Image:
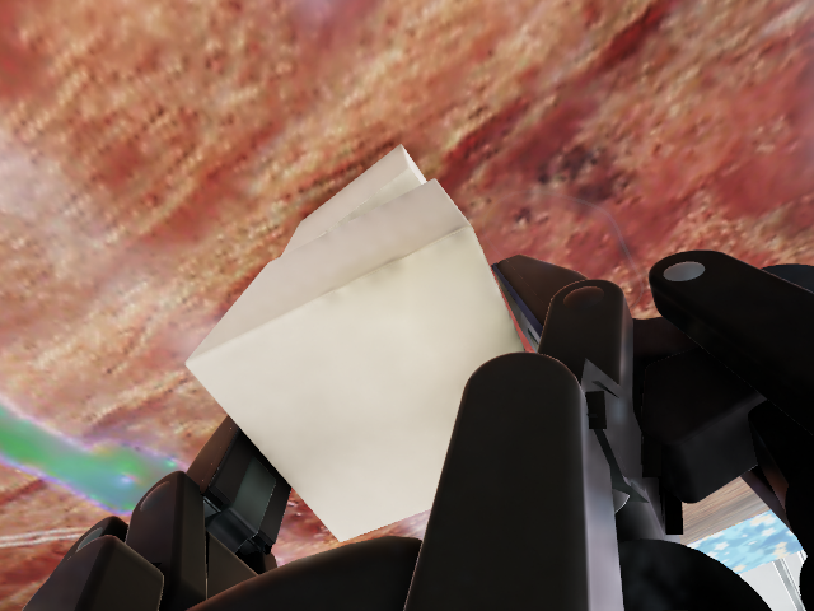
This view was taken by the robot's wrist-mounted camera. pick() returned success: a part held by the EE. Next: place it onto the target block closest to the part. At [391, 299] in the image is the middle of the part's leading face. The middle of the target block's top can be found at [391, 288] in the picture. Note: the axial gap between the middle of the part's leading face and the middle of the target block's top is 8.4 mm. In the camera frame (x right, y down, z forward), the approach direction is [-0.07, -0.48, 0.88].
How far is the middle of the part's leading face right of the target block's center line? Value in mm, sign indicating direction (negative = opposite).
-0.2

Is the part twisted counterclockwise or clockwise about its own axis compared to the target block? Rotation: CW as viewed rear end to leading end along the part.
clockwise

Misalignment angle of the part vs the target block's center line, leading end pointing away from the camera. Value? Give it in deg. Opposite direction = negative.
3.7

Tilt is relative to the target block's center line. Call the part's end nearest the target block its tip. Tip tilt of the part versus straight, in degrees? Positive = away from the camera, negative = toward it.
+3.7°

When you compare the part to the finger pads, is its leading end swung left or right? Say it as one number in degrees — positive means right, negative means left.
0.1

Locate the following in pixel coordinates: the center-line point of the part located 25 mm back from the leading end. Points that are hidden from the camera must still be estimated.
[391, 334]

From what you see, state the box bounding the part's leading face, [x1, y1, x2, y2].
[267, 176, 504, 395]

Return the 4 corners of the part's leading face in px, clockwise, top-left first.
[267, 263], [435, 176], [504, 332], [357, 395]

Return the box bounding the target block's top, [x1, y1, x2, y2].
[268, 165, 504, 382]

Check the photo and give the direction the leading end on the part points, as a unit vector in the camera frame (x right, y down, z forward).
[-0.03, -0.42, 0.91]

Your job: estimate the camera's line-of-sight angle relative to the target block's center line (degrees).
26.2

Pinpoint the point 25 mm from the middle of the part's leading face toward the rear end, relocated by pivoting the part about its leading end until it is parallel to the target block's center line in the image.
[394, 339]

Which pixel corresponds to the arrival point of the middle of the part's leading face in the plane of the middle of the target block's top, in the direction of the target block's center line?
[390, 288]
